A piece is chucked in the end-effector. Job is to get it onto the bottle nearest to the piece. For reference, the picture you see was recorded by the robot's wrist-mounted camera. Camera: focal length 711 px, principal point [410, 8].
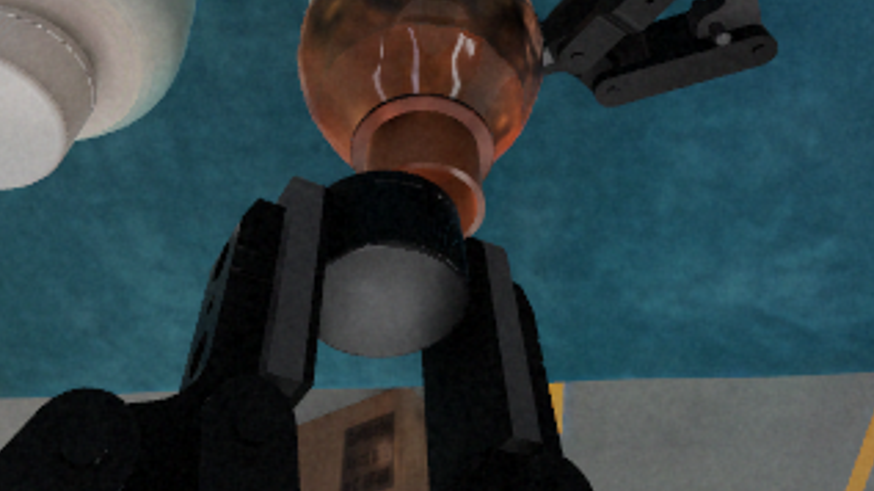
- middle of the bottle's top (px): [423, 209]
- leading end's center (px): [382, 229]
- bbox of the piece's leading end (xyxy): [303, 169, 460, 283]
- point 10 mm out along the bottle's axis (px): [424, 248]
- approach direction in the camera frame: [0.00, -0.49, 0.87]
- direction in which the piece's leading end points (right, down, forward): [-0.06, -0.48, 0.87]
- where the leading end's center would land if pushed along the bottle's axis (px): [383, 196]
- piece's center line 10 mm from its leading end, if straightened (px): [380, 272]

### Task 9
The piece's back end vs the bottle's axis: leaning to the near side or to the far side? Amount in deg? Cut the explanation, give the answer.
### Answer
0.5 degrees to the near side

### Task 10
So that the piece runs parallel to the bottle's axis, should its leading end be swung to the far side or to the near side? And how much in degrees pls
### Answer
0.5 degrees to the near side

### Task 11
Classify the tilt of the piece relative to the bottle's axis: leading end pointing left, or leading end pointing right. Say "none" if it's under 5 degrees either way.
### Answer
none

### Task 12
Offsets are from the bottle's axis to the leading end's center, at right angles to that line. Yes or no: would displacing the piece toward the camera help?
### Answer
No

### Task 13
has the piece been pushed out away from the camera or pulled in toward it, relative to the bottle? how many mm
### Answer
pulled in toward the camera, 3.3 mm
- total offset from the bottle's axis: 8.7 mm
